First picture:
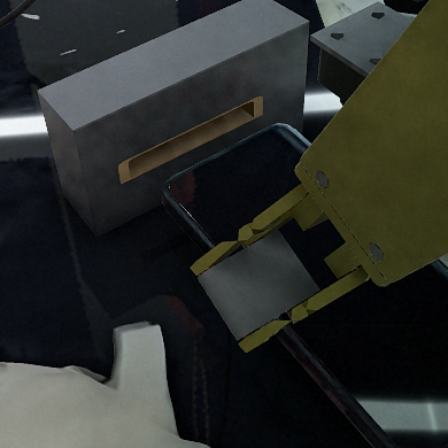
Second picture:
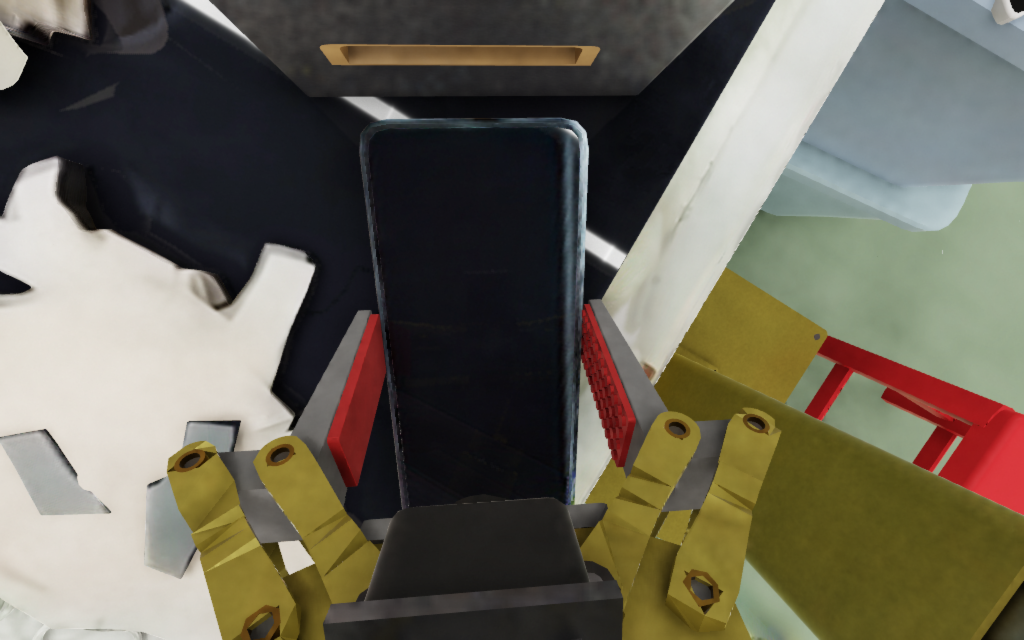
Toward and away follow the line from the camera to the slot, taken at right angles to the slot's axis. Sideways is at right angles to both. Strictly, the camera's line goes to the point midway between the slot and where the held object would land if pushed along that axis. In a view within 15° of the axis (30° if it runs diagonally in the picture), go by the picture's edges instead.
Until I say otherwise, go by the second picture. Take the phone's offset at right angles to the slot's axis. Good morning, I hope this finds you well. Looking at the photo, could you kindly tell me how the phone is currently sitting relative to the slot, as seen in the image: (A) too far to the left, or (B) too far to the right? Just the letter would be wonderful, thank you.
B
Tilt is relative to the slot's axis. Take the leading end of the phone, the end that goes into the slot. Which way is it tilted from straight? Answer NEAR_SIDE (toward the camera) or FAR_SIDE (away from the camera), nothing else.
NEAR_SIDE
